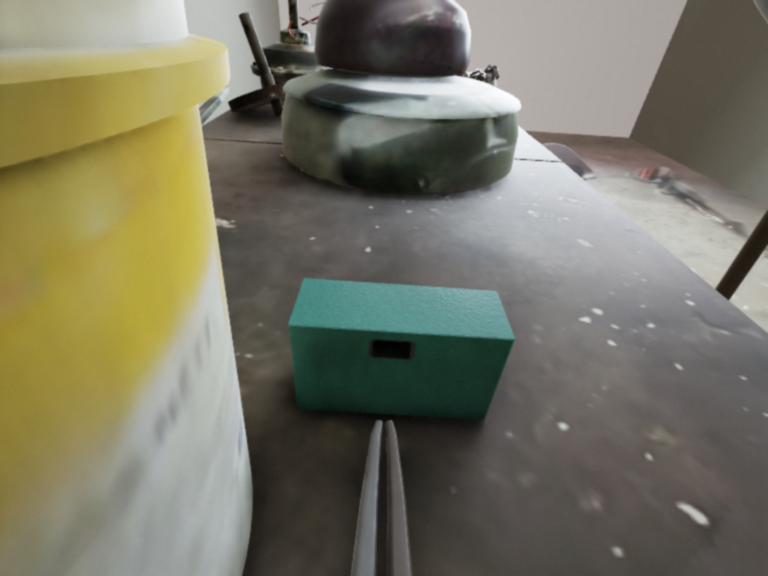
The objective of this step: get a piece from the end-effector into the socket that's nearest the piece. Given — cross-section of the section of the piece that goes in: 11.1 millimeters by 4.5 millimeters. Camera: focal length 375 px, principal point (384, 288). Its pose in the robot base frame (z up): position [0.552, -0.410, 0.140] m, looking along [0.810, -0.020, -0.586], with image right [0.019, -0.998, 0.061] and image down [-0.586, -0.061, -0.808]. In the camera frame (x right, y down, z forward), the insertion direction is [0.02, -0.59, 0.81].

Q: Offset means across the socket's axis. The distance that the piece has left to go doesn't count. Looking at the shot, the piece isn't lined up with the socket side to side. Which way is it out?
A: Left

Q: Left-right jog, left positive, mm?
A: -2 mm

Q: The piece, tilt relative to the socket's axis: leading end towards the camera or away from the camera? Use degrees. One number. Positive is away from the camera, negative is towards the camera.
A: -1

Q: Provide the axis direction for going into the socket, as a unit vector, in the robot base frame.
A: [1.00, 0.00, 0.00]

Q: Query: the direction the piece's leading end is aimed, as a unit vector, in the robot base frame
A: [1.00, 0.01, 0.02]

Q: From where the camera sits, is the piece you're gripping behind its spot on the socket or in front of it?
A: Behind

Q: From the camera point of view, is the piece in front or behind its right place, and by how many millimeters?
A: Behind, 8 mm
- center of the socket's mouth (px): (392, 349)
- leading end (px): (384, 421)
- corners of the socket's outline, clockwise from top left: (372, 339), (413, 342), (411, 359), (370, 356)
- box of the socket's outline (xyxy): [370, 339, 413, 359]
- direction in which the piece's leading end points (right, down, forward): [0.01, -0.60, 0.80]
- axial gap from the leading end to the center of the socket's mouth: 25 mm
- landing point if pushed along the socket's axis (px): (385, 364)
